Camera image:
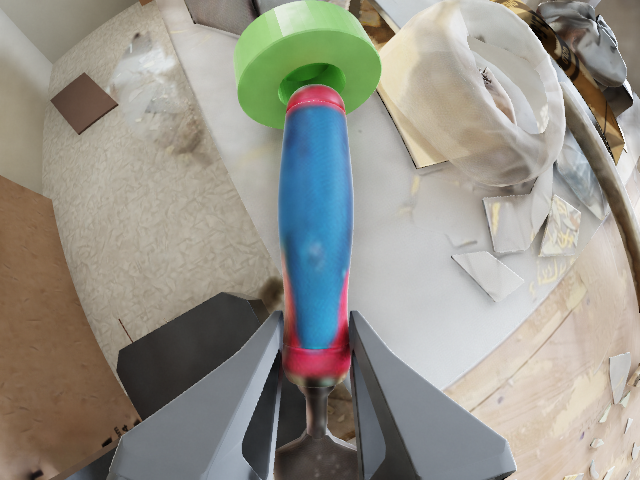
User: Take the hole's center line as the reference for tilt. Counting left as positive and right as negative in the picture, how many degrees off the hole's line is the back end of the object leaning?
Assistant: 14°

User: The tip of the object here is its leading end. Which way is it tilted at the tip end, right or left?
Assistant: right
